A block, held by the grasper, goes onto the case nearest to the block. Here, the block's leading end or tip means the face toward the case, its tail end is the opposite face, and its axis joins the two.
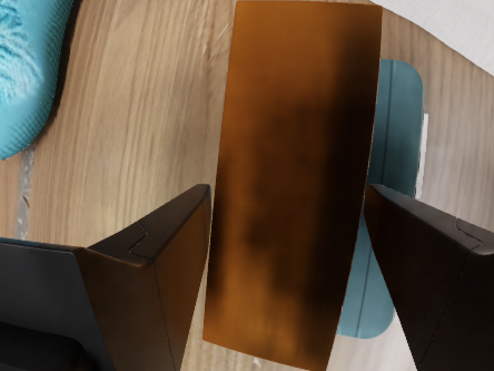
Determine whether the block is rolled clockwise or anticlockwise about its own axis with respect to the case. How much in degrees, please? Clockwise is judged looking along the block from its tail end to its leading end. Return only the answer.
clockwise, 1°

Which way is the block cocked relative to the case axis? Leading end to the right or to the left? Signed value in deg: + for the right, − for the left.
-1

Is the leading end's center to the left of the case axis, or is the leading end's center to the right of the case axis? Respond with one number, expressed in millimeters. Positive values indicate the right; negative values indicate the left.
0.8

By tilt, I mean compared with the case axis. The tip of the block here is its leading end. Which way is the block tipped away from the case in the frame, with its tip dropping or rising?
rising

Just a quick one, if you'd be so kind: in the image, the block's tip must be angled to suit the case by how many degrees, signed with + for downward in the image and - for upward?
+8°

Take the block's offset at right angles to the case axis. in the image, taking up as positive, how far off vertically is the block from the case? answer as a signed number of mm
+5.0 mm

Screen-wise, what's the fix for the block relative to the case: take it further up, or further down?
Take it further down on the screen.
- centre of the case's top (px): (314,192)
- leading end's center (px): (311,178)
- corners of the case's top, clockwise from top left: (250,57), (414,65), (377,335), (217,299)
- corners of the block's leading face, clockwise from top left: (274,34), (381,41), (340,316), (244,294)
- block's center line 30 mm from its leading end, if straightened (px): (290,176)
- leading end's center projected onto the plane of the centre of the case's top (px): (316,179)
